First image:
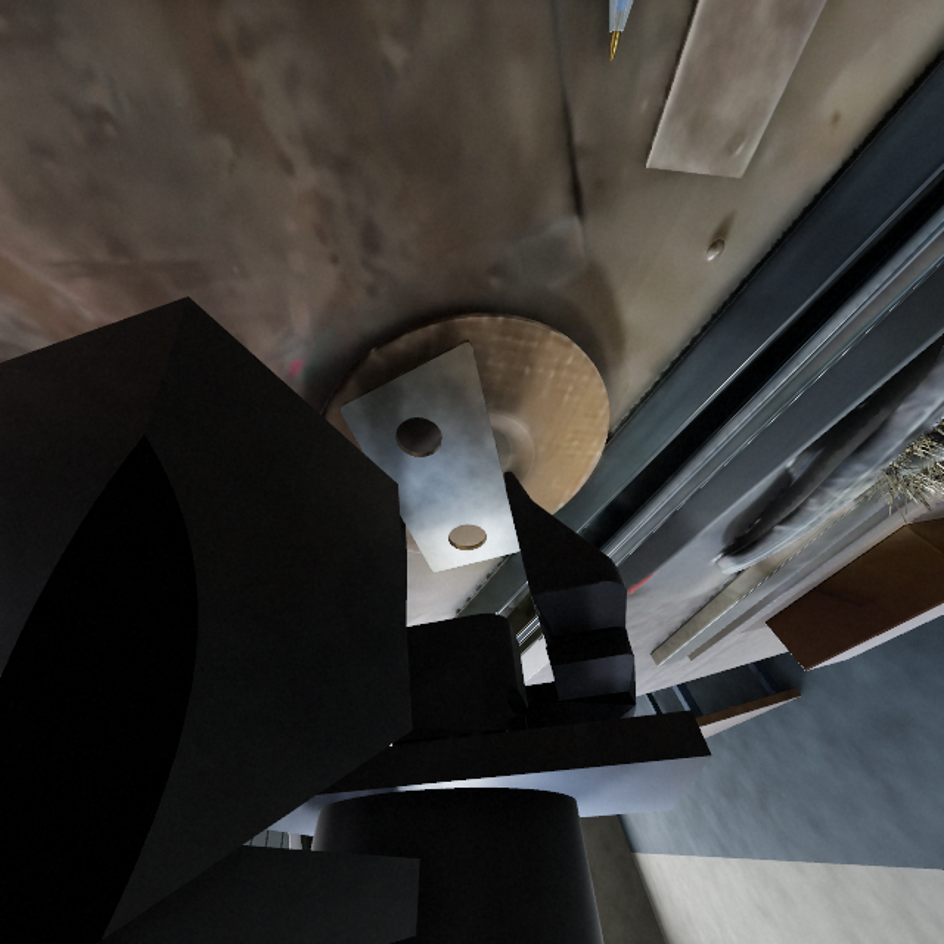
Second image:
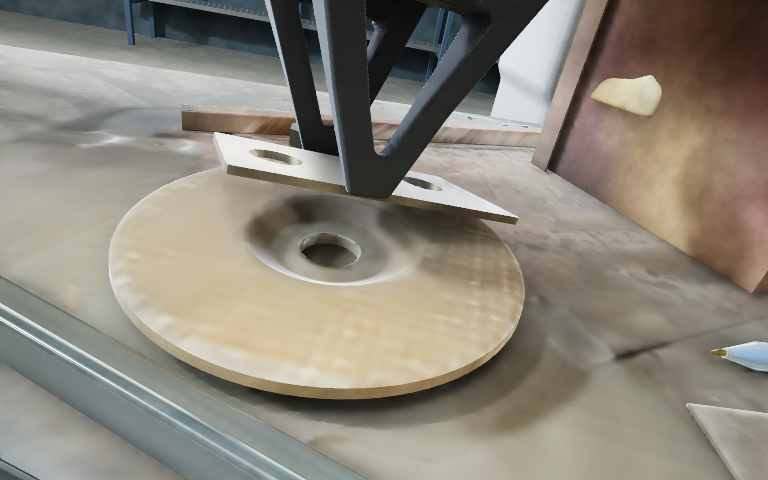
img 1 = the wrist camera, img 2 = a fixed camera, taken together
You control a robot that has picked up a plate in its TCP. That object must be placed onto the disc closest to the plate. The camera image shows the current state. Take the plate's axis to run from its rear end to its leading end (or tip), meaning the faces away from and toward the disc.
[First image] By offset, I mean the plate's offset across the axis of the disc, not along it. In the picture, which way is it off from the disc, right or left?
left
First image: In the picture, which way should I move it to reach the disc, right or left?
right
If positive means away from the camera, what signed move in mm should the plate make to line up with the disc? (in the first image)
+12 mm
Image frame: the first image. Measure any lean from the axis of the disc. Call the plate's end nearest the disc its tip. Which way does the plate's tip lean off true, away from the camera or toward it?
Away
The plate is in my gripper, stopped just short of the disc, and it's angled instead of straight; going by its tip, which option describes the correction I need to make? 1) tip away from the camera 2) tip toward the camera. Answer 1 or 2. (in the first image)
2
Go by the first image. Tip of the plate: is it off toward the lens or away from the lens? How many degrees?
Away from the lens, 8°
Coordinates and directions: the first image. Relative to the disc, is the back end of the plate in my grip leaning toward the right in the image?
No
